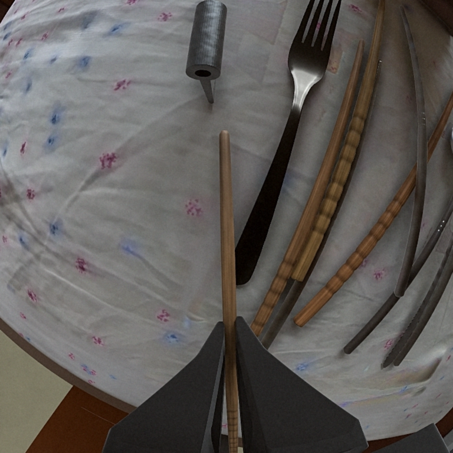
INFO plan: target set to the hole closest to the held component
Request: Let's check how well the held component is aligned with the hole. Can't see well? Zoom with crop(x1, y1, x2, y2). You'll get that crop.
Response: crop(140, 40, 320, 220)
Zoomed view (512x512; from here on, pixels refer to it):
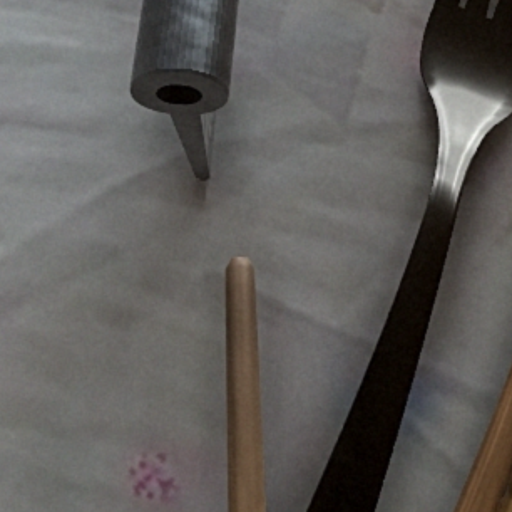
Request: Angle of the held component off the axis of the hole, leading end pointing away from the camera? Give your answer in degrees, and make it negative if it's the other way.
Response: -1
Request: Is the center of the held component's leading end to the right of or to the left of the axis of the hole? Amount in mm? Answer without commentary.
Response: Right, 10.1 mm
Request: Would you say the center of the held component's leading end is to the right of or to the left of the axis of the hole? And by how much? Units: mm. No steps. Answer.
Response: Right, 10.1 mm
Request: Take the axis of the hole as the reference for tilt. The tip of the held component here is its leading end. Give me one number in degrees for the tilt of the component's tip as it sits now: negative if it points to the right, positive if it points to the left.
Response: +6°
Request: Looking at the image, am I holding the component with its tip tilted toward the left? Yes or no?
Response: Yes
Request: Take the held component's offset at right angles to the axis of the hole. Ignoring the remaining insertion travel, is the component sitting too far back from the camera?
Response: Yes.
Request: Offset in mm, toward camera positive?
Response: -1.8 mm
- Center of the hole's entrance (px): [179, 95]
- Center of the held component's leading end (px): [239, 258]
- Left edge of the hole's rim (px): [155, 93]
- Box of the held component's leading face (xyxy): [224, 255, 254, 261]
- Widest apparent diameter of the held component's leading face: 30 px
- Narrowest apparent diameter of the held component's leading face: 6 px
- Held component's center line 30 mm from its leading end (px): [246, 481]
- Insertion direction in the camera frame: [0.07, -0.98, -0.17]
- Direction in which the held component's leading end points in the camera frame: [-0.03, -0.98, -0.20]
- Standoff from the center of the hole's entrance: 23.2 mm
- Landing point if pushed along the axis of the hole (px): [251, 106]
